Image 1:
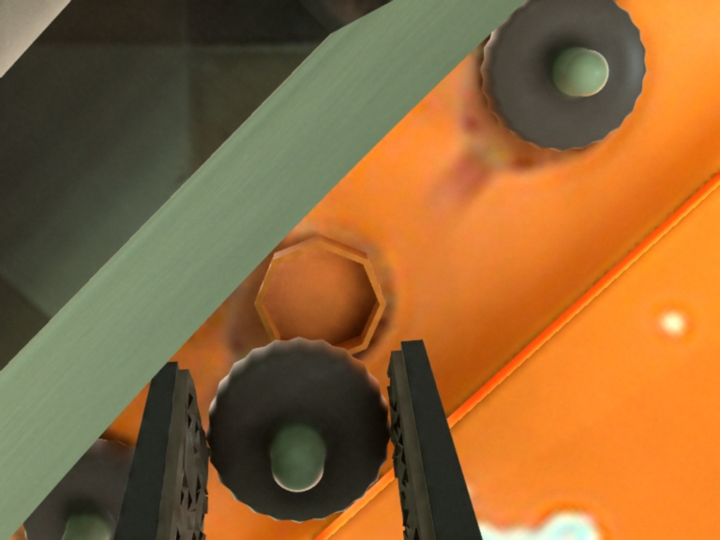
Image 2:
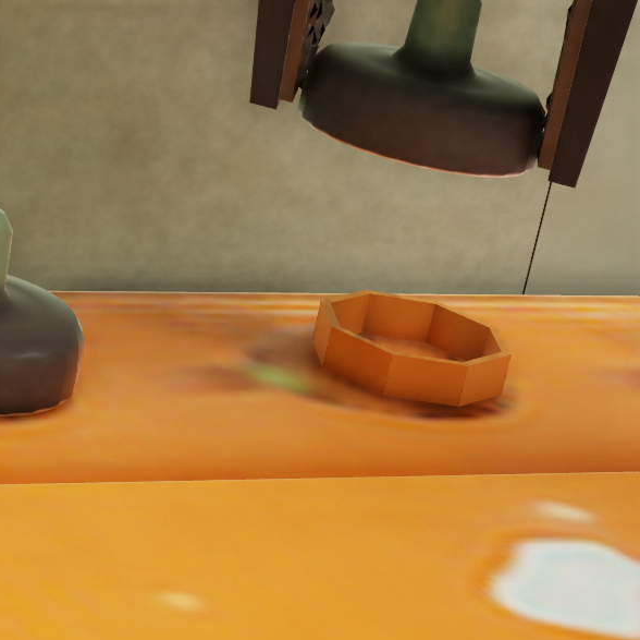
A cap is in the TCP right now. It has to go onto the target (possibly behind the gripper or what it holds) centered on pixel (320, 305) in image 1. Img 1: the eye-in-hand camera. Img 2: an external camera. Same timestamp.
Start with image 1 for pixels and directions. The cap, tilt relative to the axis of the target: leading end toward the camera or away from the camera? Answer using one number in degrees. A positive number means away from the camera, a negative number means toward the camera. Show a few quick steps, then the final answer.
Leading end at (299, 421)
20 mm back along its center line: (297, 462)
If it were straight, that would be at (297, 469)
The difference has a component of 6.9 px toward the camera
At about 5.1 px/mm, that's 6.9 / 5.1 = 1.4 mm
Its tail end leans asin(1.4 / 20) = 4° that way, so its leading end points away from the camera
Answer: 4

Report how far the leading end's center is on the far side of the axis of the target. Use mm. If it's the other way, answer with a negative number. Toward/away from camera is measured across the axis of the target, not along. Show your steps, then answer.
Image 1: leading end at (299, 421), target at (320, 305)
Image 2: leading end at (414, 141), target at (415, 327)
Let g be the gap along the axis, d the offset away from image 1's camera, and s the offset to the right in image 1
s ≈ -3.8 mm
In image 1 it looks 23.4 mm out along the axis: 0.3 g + 0.95 d + 0.03 s = 23.4
In image 2 it looks 26.5 mm out along the axis: 0.95 g - 0.31 d - 0.06 s = 26.5
Solving: g = 32.4 mm, d = 14.5 mm
Answer: 14.5

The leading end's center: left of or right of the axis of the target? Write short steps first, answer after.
Leading end at (299, 421), target at (320, 305)
Gap along the axis ≈ 32.4 mm
Pushed straight on, it lands at (302, 363)
Its miss has a component of 16.3 px left
Scale that way ≈ 4.27 px/mm
Offset = 16.3 / 4.27 = 3.8 mm
Answer: left

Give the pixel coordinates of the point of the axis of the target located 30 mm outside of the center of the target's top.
(320, 349)

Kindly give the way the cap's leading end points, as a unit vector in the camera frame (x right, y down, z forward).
[-0.05, -0.19, 0.98]

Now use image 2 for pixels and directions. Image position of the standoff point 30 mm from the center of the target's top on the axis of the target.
(459, 143)

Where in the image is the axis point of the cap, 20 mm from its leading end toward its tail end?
(448, 9)

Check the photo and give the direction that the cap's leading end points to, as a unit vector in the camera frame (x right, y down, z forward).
[-0.21, 0.93, 0.30]

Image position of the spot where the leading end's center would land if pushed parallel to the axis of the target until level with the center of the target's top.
(367, 345)
